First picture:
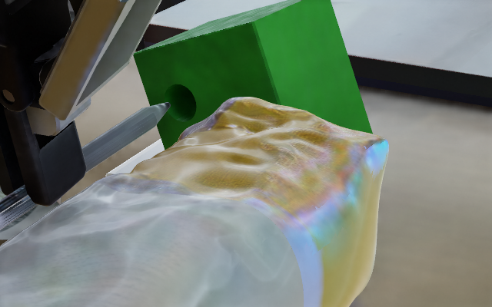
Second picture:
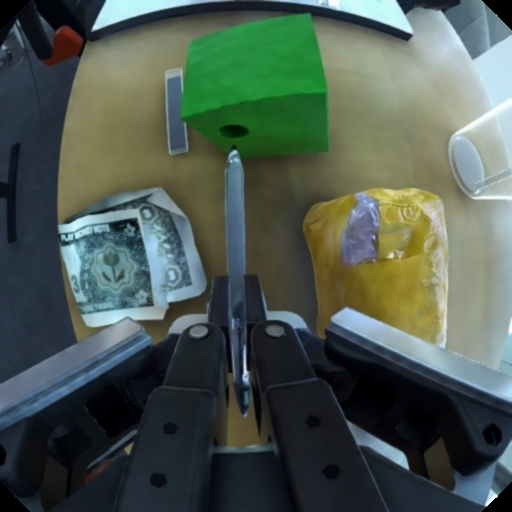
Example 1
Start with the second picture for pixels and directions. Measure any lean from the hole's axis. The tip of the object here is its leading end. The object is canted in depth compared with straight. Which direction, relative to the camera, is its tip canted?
Toward the camera

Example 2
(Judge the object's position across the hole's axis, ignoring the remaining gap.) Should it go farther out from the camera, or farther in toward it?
Farther out from the camera, 1.6 mm.

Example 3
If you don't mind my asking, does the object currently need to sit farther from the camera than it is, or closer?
farther

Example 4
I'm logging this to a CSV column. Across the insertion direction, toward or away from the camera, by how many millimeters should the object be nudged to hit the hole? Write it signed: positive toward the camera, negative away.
-1.6
